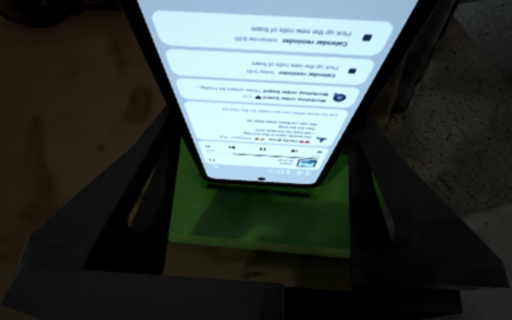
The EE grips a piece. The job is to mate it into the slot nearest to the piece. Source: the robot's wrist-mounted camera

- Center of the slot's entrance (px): (260,184)
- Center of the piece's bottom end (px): (261,179)
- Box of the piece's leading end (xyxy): [211, 168, 310, 189]
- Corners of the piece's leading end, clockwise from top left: (213,168), (310,174), (310,189), (211,184)
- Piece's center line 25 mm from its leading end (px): (262,164)
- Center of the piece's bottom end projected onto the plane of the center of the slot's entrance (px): (261,180)
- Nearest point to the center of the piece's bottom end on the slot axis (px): (261,183)

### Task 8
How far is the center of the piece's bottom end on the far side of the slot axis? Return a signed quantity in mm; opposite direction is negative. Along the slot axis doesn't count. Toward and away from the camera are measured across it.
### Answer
3.0

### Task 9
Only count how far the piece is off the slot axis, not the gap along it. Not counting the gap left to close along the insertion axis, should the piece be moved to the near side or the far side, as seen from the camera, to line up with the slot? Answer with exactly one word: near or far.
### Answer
near

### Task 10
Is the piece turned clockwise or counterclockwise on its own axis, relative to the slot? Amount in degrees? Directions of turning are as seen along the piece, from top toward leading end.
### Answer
Counterclockwise, 1.1°

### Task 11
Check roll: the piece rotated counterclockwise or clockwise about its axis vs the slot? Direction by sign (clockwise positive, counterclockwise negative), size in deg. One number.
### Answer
-1.1

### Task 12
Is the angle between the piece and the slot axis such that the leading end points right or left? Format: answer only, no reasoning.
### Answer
Right

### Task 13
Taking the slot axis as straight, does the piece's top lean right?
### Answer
No
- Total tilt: 3.4°
